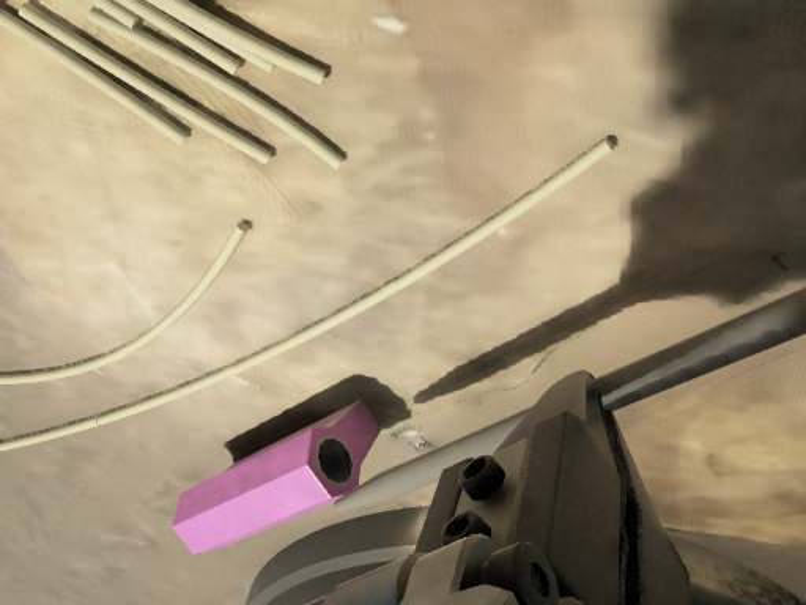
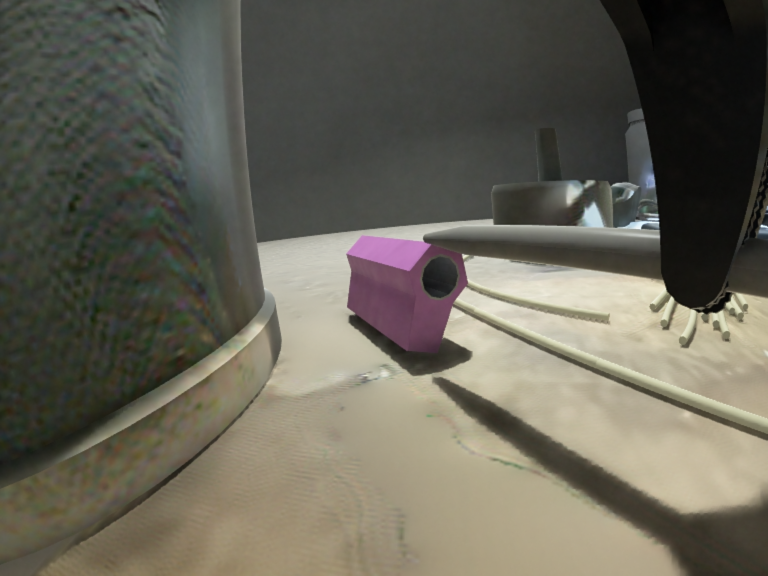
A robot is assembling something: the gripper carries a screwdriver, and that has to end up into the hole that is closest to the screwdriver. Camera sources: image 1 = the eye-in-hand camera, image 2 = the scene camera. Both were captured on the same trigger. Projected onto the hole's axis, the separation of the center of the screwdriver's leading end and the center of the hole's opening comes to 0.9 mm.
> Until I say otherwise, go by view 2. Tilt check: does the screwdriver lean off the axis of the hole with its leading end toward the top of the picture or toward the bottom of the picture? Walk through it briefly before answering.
Leading end at [427, 238]
50 mm back along its center line: [627, 251]
If it were straight, that would be at [621, 261]
The difference has a component of 12.0 px toward the top of the picture
At about 7.88 px/mm, that's 12.0 / 7.88 = 1.5 mm
Its rear end leans asin(1.5 / 50) = 2° that way, so its leading end points toward the bottom of the picture
Final answer: Down
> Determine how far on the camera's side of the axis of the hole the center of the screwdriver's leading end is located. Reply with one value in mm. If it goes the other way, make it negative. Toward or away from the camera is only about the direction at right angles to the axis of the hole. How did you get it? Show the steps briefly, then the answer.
View 2: leading end at [427, 238], hole at [440, 277]
View 1: leading end at [338, 506], hole at [335, 460]
Let g be the gap along the axis, d the offset away from view 2's camera, and s the offset downward in view 2
s ≈ -8.6 mm
In view 2 it looks -5.3 mm out along the axis: 0.54 g + 0.84 d + 0.08 s = -5.3
In view 1 it looks -3.2 mm out along the axis: 0.74 g - 0.25 d + 0.62 s = -3.2
Solving: g = 0.8 mm, d = -6.0 mm
Final answer: 6.0
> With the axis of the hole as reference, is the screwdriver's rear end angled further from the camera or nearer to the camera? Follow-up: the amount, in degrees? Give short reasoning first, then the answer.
If it were straight, the screwdriver would be seen about 30° from end-on
It's seen about 31° from end-on
Its rear end leans 31 - 30 = 1° further from the camera, so its leading end points nearer to the camera
Final answer: Further, 1°
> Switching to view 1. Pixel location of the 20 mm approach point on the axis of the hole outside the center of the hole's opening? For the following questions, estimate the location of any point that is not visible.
[401, 430]
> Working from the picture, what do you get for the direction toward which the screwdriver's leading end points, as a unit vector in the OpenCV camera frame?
[-0.71, 0.43, 0.56]
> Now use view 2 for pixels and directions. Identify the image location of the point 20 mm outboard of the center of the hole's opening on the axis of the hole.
[492, 291]
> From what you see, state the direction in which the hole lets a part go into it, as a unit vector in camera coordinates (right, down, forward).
[-0.39, -0.17, 0.91]
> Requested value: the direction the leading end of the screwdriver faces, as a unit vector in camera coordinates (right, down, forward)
[-0.42, -0.14, 0.90]
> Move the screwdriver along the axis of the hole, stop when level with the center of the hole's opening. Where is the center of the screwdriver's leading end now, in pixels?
[425, 238]
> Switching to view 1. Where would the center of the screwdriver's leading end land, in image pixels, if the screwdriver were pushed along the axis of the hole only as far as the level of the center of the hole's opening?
[335, 507]
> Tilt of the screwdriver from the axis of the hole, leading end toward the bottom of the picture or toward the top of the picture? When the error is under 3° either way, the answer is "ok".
ok
